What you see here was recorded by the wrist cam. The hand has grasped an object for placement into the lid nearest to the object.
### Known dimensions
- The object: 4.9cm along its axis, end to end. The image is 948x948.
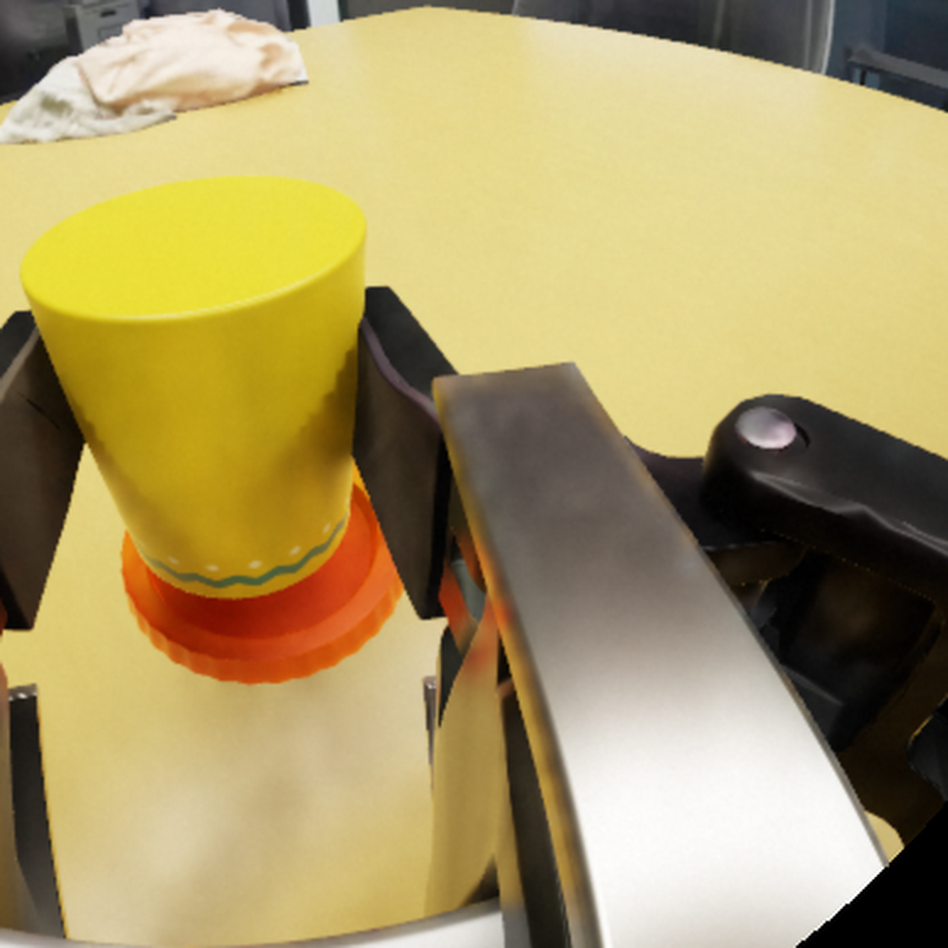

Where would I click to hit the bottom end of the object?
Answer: (240, 513)
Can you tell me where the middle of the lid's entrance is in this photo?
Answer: (259, 536)
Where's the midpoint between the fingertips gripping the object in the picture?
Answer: (208, 364)
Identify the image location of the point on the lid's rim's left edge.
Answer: (144, 558)
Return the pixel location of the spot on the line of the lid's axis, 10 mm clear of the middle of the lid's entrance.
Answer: (251, 500)
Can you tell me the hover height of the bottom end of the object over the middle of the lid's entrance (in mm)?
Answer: 7.8
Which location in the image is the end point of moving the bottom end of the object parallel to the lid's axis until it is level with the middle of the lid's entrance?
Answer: (246, 541)
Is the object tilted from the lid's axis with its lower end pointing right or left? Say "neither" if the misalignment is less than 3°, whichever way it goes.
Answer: neither
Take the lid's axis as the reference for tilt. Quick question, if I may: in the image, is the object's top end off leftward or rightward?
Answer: It is off 2° rightward.
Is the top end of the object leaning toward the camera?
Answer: No
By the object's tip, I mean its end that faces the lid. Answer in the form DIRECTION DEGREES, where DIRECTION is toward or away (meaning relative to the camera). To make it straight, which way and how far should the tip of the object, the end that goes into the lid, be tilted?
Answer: away 4
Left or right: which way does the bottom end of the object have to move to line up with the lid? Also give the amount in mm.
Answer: 2.2 mm right
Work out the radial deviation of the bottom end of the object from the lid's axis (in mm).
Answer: 2.2
